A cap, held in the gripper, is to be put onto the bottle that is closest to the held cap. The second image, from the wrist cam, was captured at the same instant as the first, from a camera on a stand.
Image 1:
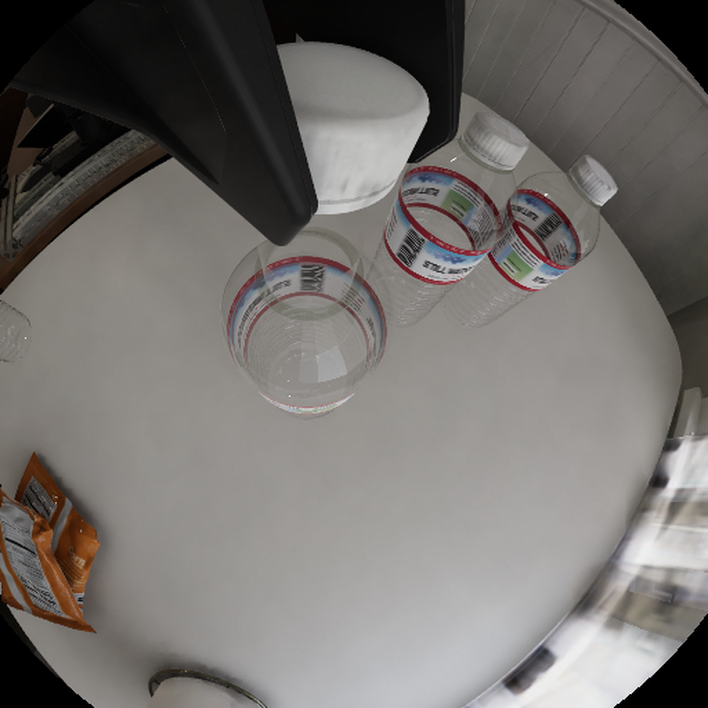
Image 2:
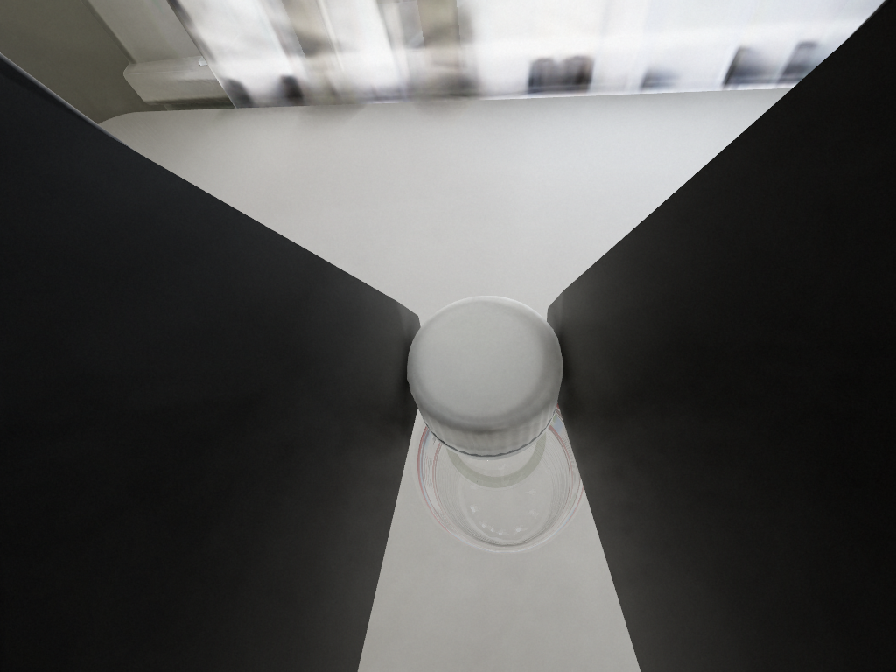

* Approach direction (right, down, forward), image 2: [0.14, 0.44, 0.89]
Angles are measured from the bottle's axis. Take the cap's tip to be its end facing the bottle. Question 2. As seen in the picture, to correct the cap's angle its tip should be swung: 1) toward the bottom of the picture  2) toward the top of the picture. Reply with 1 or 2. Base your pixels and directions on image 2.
2
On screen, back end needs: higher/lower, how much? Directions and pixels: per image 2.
Lower, 6.1°
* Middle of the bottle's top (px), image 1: (309, 267)
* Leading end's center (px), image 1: (316, 148)
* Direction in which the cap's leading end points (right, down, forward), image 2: [0.13, 0.54, 0.83]
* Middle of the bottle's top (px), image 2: (494, 433)
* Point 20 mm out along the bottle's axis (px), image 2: (491, 414)
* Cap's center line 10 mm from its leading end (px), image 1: (325, 100)
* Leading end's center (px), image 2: (486, 390)
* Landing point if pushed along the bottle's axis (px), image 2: (493, 433)
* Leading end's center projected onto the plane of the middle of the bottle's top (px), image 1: (310, 267)
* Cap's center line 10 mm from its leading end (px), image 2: (484, 367)
